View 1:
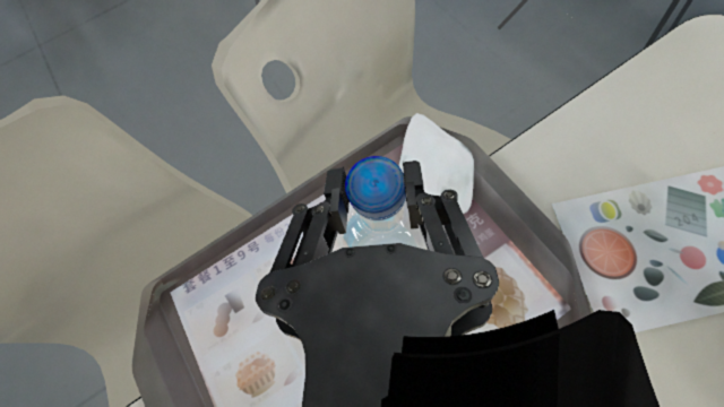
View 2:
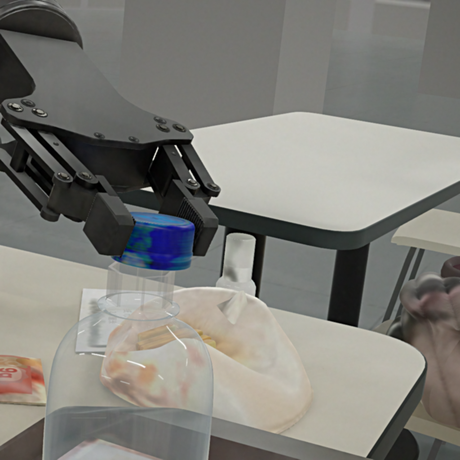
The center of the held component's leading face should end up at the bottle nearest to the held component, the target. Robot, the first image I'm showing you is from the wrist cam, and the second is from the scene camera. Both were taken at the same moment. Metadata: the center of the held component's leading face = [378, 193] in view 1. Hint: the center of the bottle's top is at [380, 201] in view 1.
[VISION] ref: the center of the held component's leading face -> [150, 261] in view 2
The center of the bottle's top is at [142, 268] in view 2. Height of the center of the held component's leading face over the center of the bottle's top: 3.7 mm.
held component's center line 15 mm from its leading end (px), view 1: [374, 184]
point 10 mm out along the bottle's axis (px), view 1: [380, 195]
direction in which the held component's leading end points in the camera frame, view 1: [0.16, 0.29, 0.95]
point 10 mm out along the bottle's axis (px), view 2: [144, 243]
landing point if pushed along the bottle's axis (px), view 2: [149, 270]
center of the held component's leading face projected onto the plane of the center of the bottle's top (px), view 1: [378, 195]

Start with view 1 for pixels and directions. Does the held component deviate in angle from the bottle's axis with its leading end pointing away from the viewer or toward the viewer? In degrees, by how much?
away, 3 deg

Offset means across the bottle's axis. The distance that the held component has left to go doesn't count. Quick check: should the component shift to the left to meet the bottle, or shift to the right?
It should shift to the right.

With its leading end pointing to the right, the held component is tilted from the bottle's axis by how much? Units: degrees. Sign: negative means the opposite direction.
5

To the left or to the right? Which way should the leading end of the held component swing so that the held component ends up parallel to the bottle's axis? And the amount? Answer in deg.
left, 5 deg

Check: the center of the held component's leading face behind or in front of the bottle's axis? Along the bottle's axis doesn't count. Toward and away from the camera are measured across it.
behind
